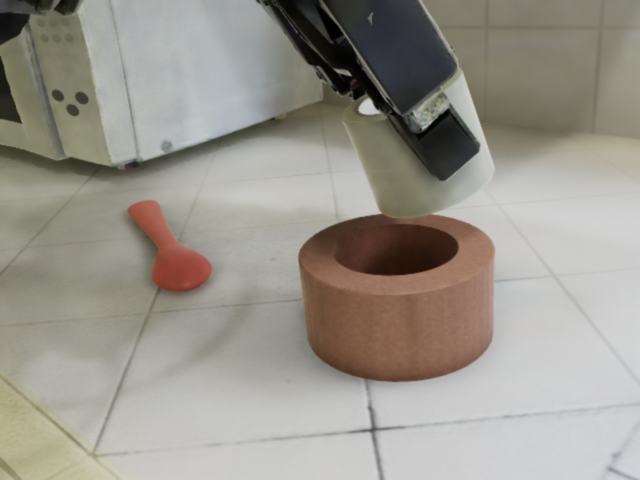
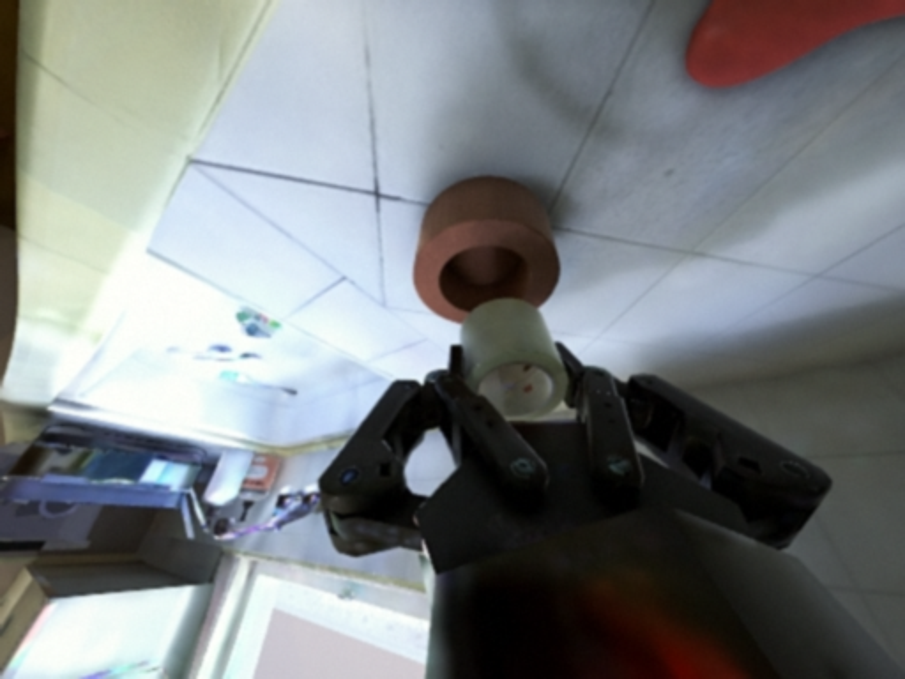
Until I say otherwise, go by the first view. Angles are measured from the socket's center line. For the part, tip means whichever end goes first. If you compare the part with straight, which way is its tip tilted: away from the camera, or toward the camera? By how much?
Away from the camera, 4 degrees
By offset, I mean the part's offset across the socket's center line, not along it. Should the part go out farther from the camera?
No
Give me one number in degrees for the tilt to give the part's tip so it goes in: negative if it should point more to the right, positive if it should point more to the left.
+17°
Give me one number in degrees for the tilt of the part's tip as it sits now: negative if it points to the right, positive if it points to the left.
-17°
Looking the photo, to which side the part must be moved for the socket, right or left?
Left
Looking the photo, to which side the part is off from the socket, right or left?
Right
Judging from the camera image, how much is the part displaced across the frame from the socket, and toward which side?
19.6 mm toward the right
